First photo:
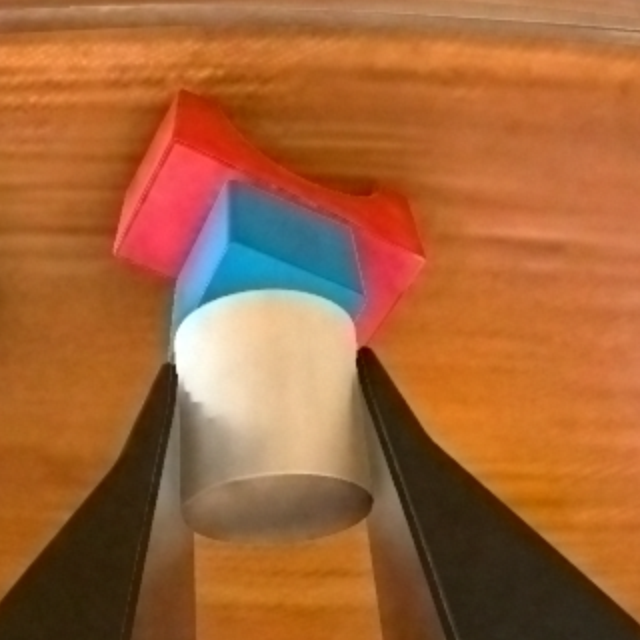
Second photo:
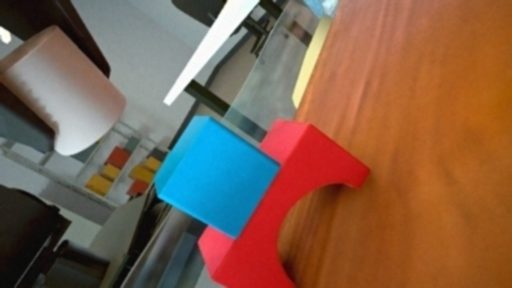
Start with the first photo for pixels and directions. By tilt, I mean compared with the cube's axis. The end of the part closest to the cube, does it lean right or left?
It leans left.
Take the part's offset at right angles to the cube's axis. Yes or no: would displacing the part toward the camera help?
No
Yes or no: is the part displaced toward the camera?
Yes
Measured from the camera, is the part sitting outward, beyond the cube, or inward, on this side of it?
Inward
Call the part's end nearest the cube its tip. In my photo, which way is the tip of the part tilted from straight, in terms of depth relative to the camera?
Toward the camera
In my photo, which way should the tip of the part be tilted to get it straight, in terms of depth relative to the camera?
Away from the camera
